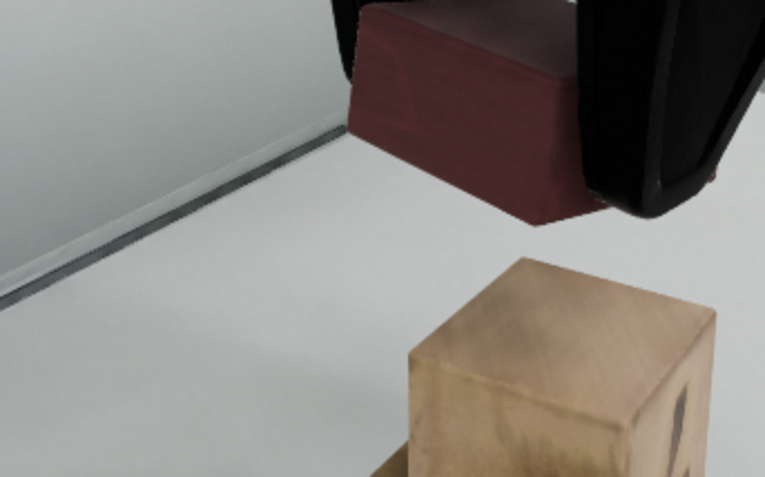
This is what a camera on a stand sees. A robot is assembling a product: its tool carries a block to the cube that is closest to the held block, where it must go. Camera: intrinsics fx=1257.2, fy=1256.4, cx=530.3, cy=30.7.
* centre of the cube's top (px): (568, 327)
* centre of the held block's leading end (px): (531, 159)
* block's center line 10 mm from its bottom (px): (544, 71)
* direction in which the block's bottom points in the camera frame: [-0.15, 0.96, 0.22]
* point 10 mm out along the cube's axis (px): (570, 254)
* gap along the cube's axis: 27.7 mm
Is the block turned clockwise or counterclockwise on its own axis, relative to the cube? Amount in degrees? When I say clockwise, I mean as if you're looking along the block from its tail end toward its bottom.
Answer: clockwise, 16°
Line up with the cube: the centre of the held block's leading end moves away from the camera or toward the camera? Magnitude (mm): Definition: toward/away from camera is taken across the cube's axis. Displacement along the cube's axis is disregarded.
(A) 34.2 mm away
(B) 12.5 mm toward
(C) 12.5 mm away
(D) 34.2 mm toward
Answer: C
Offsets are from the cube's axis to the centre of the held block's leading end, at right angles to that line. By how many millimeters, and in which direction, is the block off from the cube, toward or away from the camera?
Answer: 12.5 mm toward the camera
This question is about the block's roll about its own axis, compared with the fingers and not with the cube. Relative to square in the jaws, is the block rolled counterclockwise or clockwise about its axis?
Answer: clockwise
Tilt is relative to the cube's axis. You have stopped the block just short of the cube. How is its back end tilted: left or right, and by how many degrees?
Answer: Right, 7°
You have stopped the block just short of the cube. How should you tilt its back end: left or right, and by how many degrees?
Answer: Left, 7°
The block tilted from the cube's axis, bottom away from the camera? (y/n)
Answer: no
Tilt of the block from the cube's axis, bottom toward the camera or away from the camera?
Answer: toward
